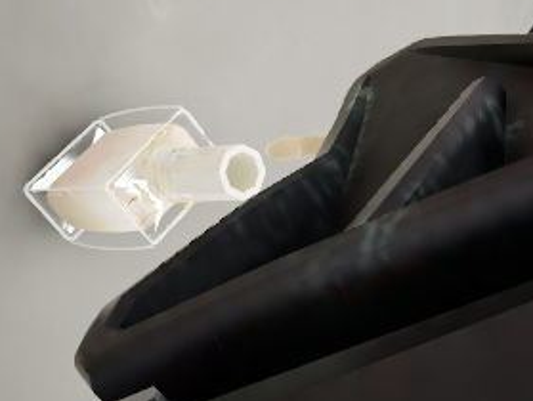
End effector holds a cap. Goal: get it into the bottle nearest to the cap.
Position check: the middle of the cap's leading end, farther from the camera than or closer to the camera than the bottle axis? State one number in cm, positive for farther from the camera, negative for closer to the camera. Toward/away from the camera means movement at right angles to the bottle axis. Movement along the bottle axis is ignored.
-1.48
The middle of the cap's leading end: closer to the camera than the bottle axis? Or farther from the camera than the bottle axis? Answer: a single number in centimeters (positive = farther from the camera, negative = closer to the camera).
-1.48
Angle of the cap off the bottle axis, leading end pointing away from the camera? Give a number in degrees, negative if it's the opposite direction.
2
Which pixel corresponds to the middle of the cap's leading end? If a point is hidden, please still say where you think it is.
[270, 149]
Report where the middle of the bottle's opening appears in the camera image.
[242, 172]
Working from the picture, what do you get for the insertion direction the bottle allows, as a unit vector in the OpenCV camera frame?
[-0.75, 0.08, 0.65]
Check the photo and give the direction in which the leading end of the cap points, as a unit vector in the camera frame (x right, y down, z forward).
[-0.73, 0.08, 0.68]
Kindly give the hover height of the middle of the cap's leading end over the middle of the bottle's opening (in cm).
2.86 cm
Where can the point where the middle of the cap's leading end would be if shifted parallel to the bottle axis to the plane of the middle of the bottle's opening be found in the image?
[177, 155]
